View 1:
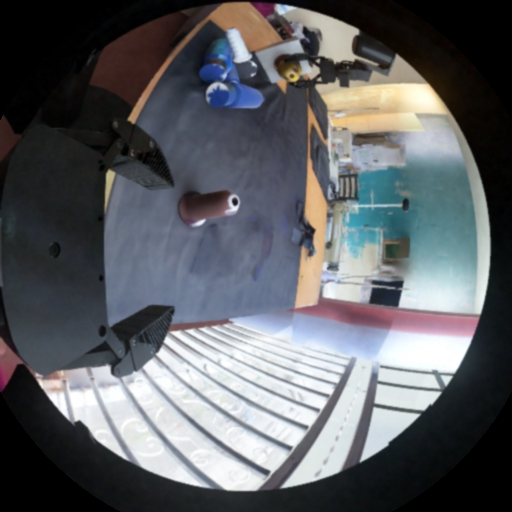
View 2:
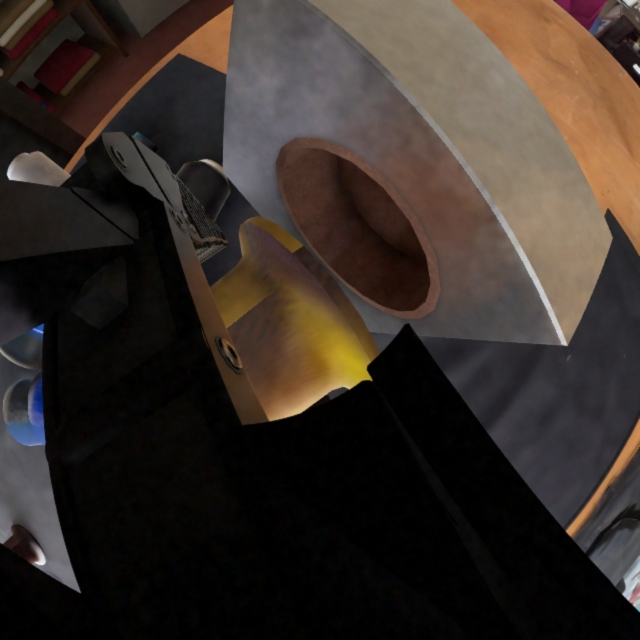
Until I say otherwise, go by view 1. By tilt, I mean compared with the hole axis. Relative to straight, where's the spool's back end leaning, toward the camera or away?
It's leaning toward the camera.

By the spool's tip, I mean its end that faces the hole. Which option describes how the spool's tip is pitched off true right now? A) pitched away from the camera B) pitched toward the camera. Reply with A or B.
A

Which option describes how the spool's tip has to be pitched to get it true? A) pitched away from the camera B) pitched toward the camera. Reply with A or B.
B

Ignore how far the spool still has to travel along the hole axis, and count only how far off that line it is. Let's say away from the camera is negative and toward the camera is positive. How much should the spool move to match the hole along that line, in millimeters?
+11.6 mm

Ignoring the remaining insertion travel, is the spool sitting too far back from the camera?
Yes.

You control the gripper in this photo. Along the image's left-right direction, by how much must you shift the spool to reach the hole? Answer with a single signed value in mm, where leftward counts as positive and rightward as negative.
+2.8 mm
